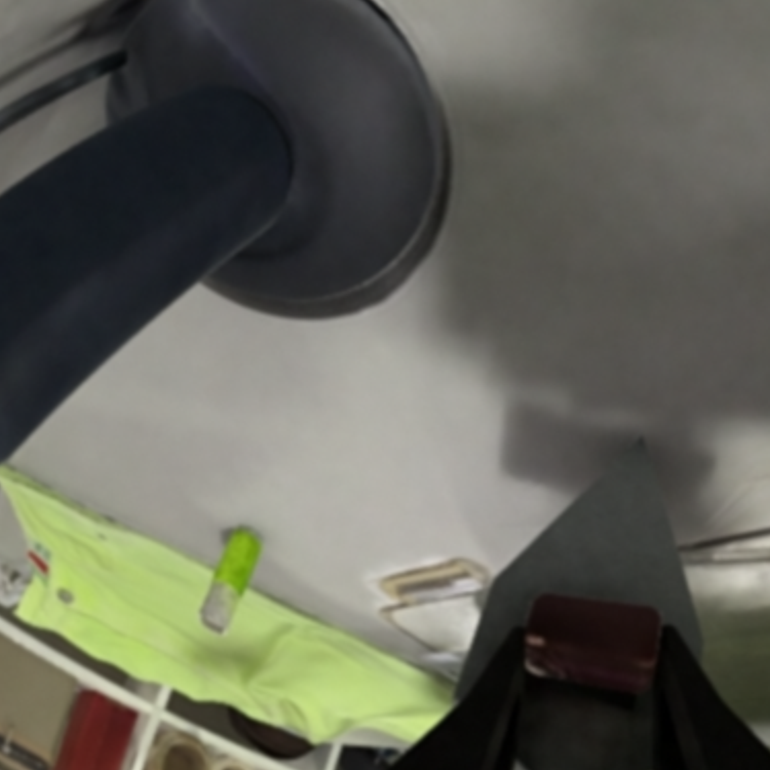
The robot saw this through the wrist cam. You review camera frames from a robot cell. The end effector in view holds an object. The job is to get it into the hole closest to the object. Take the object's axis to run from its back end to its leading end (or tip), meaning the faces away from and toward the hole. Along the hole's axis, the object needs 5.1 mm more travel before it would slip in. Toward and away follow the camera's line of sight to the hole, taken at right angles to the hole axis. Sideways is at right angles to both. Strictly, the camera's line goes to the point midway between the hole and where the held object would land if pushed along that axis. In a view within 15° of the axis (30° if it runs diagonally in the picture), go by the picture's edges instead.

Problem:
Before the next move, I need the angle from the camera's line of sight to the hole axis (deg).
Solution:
23.2°

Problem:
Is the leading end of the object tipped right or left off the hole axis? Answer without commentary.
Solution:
right

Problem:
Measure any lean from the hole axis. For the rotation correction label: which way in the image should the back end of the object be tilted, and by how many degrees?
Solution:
Right, 14.7°

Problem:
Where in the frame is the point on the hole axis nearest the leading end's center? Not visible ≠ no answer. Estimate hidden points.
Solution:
(590, 661)

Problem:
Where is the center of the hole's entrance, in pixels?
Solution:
(586, 668)

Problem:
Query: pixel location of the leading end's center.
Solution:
(591, 660)

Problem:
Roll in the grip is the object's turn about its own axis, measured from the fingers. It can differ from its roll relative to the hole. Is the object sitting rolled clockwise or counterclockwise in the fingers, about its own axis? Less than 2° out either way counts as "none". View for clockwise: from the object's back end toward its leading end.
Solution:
clockwise

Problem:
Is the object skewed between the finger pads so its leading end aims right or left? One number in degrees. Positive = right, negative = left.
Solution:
7.8

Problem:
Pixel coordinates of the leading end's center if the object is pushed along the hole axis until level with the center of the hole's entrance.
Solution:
(587, 667)
